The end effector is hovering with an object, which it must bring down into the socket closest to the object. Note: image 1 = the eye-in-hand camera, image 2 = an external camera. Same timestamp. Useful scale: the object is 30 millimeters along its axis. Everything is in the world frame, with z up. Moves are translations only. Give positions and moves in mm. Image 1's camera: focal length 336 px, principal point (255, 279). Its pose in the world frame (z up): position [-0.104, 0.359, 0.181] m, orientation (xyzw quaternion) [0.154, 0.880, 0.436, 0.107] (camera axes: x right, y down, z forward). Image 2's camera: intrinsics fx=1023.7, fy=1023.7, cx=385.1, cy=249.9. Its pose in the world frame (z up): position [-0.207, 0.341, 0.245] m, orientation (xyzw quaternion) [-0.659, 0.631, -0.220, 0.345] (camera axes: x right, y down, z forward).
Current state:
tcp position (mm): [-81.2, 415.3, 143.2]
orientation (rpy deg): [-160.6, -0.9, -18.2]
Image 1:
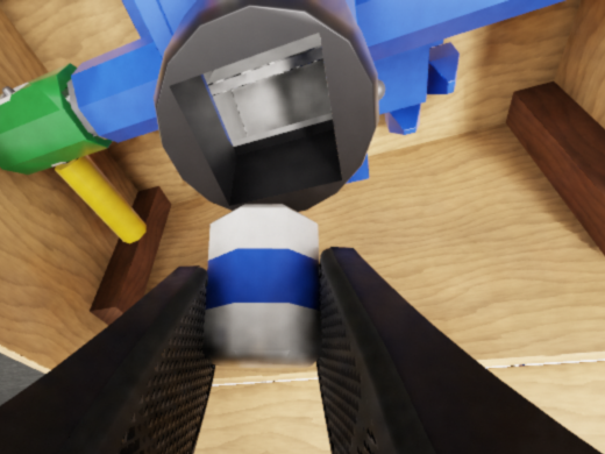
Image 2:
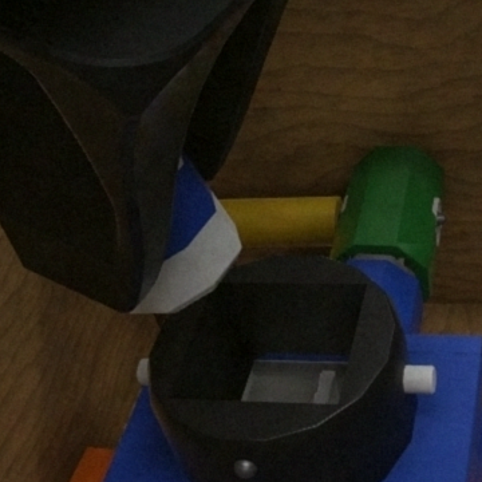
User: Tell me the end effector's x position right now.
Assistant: -81.2

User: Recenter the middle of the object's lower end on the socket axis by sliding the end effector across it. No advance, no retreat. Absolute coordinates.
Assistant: [-85.6, 402.5, 143.2]
